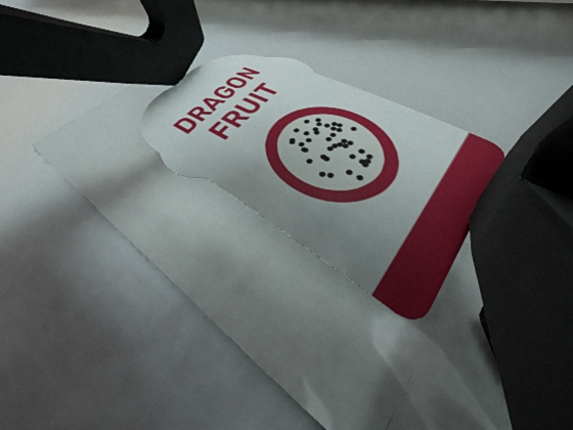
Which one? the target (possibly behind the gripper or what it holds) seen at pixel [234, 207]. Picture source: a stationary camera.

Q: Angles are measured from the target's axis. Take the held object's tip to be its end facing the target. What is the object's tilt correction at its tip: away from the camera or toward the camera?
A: The tip needs 6.6° toward the camera.
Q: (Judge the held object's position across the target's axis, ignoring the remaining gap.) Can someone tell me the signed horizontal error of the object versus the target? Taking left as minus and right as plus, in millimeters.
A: +10.6 mm
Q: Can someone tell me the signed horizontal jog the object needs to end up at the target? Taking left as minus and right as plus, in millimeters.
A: -10.6 mm
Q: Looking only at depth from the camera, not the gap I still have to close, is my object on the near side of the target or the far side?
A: It's on the far side.
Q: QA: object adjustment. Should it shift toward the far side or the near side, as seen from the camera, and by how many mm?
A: Near side, 4.5 mm
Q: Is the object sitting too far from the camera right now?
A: Yes
